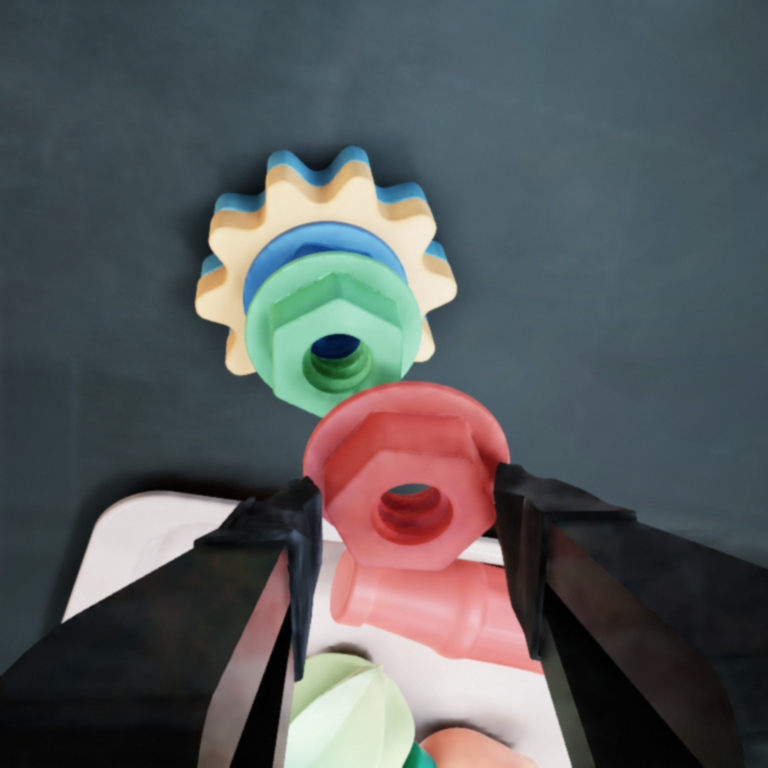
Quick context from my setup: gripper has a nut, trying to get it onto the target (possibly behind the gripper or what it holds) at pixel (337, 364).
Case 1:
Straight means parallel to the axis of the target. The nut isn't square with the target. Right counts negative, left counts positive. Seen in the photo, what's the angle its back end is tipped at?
3°

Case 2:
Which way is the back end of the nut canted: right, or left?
It's canted left.

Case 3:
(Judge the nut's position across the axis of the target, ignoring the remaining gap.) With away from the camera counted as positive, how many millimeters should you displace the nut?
-7.3 mm

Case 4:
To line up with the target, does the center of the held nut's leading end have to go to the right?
No

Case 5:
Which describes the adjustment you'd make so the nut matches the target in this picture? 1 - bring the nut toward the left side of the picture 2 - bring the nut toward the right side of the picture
1

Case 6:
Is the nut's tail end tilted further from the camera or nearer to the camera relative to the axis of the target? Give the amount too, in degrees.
0°

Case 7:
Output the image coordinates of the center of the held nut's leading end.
(406, 464)

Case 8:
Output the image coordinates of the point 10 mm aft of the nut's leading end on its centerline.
(410, 504)

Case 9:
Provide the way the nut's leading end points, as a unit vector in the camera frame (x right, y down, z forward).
[-0.05, -0.56, 0.83]

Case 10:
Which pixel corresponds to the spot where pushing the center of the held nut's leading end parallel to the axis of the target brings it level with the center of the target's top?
(391, 389)

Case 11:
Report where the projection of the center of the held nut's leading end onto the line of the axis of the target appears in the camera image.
(345, 438)
